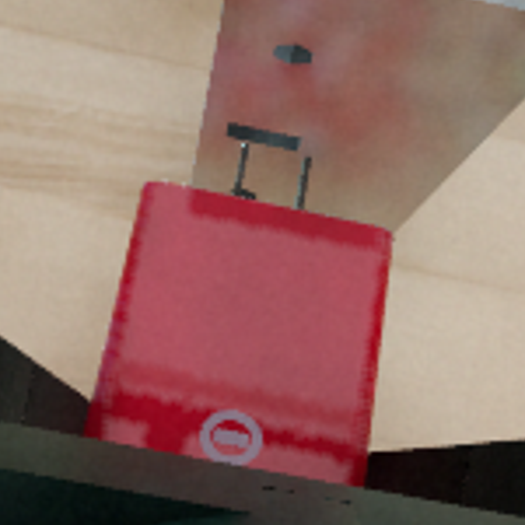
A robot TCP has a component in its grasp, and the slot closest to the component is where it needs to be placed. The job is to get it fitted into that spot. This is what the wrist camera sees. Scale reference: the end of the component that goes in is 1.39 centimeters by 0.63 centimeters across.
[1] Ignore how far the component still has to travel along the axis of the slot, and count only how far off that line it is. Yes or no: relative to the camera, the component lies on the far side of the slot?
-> Yes
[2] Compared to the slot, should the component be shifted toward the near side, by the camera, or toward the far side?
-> Toward the near side, 6 mm.
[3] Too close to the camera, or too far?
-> Too far.
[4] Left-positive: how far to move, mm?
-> 3 mm
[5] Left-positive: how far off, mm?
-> -3 mm
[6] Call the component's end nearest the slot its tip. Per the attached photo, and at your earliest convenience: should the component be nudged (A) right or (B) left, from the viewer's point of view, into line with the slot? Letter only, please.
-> B
